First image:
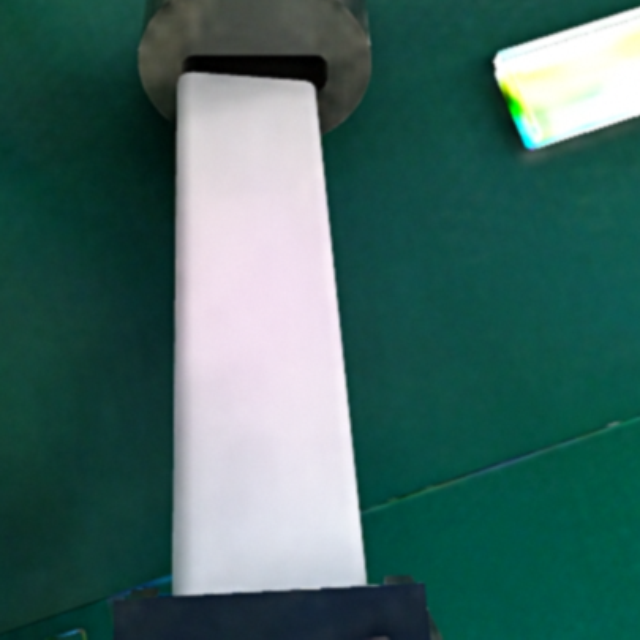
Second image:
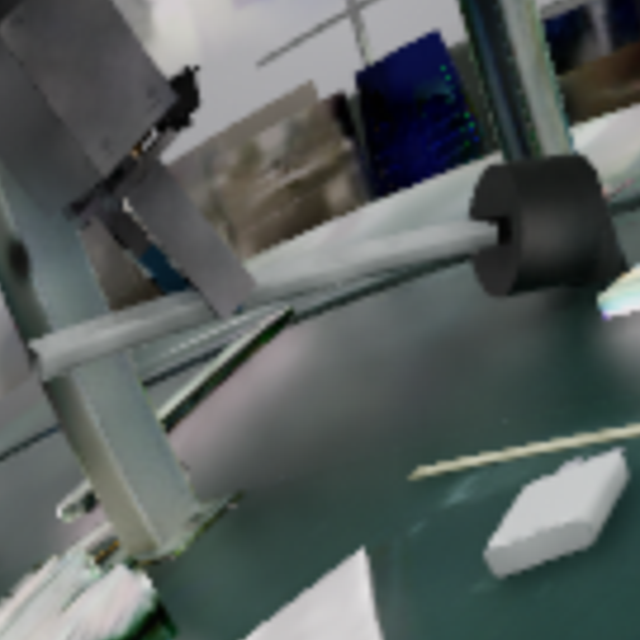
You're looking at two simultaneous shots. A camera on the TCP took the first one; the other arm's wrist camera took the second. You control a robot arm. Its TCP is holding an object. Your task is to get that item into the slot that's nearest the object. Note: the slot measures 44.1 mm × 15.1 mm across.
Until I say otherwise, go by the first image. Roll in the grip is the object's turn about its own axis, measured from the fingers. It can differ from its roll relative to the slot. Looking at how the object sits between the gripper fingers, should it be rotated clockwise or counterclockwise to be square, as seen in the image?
Counterclockwise

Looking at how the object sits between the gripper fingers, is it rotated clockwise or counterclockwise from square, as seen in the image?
Clockwise

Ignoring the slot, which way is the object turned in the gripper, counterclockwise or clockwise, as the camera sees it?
It's turned clockwise in the gripper.

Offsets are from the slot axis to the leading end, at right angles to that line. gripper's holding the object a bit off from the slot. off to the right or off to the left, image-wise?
to the left

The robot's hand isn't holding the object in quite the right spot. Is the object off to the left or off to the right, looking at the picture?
It's off to the left.

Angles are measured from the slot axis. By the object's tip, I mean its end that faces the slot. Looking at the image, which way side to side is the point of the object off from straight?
Left

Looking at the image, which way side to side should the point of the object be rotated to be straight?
Right

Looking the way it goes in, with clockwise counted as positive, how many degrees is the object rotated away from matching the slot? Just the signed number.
+9

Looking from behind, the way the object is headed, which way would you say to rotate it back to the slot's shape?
Counterclockwise.
